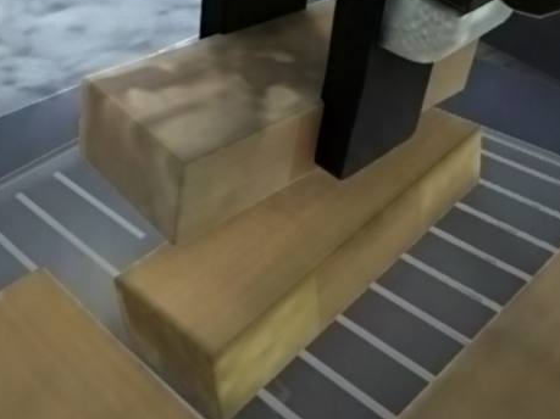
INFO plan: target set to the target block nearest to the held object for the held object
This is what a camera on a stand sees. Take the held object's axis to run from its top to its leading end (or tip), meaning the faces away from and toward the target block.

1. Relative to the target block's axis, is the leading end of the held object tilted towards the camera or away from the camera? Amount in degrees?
Away, 2°
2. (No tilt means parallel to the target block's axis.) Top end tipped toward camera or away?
toward
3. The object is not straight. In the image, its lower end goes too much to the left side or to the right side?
left
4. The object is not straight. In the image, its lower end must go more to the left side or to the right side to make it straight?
right
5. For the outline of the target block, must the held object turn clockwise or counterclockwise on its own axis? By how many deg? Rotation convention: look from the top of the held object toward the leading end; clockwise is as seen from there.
Counterclockwise, 1°
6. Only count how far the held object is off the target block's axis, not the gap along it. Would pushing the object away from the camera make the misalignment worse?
Yes
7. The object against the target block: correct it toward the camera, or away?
toward the camera
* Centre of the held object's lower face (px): (296, 117)
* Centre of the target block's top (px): (318, 192)
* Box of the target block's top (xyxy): [108, 86, 485, 363]
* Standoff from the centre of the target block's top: 15 mm
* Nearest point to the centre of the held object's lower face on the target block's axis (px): (313, 126)
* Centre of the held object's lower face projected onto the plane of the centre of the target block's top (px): (301, 182)
